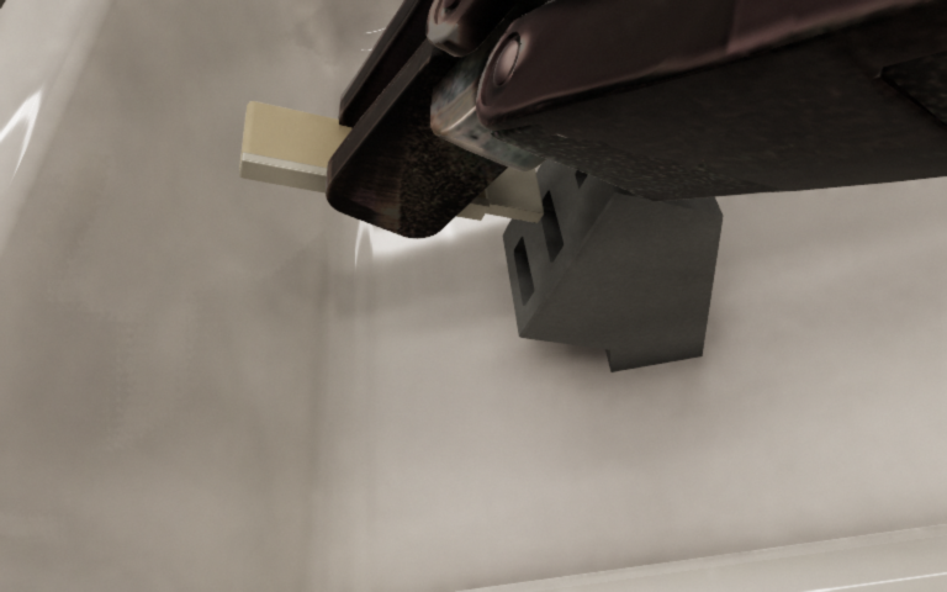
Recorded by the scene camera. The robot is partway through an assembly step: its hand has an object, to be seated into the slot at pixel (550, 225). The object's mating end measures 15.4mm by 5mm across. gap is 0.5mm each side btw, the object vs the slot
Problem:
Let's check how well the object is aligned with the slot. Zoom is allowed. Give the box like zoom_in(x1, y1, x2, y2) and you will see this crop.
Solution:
zoom_in(180, 40, 640, 500)
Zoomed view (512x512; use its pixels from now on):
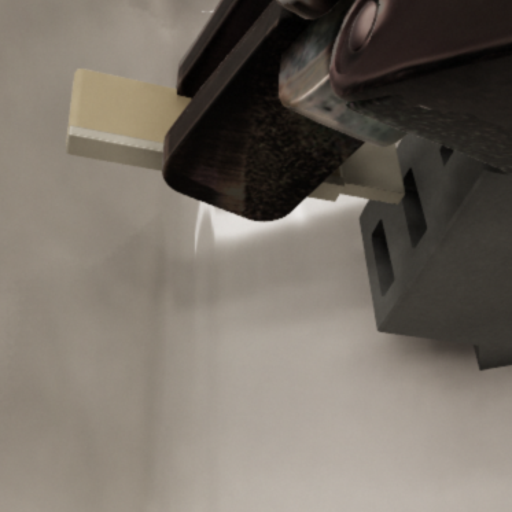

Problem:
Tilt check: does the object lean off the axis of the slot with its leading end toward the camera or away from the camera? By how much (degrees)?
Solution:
Away, 2 deg

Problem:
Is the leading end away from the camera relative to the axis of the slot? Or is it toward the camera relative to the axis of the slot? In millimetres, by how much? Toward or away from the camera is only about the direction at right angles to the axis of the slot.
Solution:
Toward, 1 mm

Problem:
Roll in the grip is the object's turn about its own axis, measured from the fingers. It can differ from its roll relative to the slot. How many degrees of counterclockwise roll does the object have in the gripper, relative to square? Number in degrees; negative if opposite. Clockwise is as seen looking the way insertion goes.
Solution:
-1

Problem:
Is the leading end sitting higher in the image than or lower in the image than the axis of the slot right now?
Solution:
Higher

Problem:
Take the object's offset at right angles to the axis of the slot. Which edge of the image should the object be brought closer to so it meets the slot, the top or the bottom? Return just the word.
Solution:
bottom

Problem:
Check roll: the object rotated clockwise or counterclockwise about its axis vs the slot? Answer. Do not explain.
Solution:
Clockwise

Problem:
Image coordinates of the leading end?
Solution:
(397, 173)

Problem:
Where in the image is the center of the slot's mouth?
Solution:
(412, 206)

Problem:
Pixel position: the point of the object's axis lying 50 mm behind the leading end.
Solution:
(108, 117)

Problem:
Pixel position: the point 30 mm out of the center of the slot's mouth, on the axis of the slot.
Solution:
(251, 175)

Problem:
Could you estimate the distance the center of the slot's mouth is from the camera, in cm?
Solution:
14.6 cm

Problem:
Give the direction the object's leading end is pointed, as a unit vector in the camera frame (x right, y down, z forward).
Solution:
[0.93, 0.13, 0.35]

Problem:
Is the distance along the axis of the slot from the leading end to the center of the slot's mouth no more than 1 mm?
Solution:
No

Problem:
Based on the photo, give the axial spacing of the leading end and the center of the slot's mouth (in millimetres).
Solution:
4 mm

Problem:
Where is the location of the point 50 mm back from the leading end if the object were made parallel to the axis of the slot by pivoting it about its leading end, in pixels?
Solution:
(108, 114)

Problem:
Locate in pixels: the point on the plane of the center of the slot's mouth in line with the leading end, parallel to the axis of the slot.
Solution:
(420, 178)
